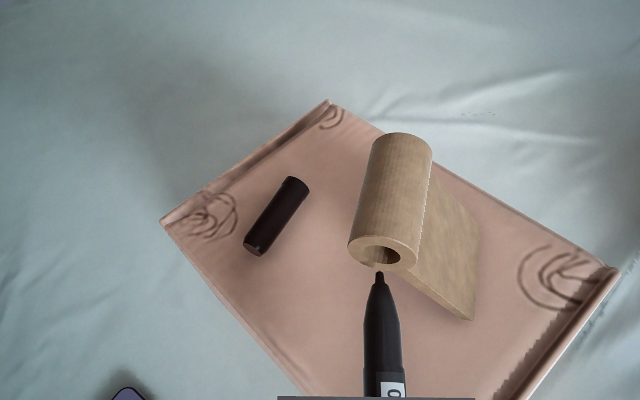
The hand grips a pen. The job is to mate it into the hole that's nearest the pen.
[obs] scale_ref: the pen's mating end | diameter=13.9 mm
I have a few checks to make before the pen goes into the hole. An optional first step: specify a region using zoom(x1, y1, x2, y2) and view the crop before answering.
zoom(240, 210, 430, 400)
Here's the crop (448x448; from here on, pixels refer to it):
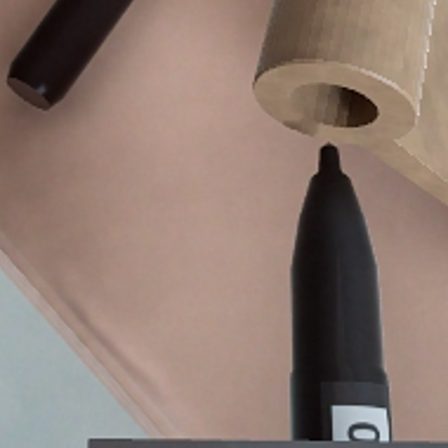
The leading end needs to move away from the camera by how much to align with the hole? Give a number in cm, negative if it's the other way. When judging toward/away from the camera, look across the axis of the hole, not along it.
-0.67
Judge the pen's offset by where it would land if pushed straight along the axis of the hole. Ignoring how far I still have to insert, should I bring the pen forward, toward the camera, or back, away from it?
I should bring it forward.
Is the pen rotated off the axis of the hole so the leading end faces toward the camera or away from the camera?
toward
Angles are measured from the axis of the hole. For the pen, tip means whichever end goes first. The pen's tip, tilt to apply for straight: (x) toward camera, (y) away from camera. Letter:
y
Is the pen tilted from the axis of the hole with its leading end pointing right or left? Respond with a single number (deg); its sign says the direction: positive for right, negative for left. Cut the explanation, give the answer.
-13
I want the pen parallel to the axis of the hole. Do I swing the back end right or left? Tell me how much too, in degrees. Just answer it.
left, 13 deg
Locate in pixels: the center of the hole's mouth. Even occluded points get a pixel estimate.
[333, 106]
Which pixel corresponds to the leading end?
[328, 141]
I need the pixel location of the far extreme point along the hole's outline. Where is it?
[329, 125]
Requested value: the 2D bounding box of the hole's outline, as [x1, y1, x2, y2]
[289, 83, 378, 127]
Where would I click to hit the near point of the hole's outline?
[337, 85]
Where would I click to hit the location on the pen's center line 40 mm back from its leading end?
[339, 392]
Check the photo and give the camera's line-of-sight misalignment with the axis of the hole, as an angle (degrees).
63 deg
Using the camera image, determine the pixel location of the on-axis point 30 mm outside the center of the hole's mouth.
[299, 280]
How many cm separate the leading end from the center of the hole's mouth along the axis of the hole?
0.33 cm
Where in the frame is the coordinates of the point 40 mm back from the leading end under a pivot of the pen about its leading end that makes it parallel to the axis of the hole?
[281, 381]
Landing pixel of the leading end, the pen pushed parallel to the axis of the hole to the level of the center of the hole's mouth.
[331, 124]
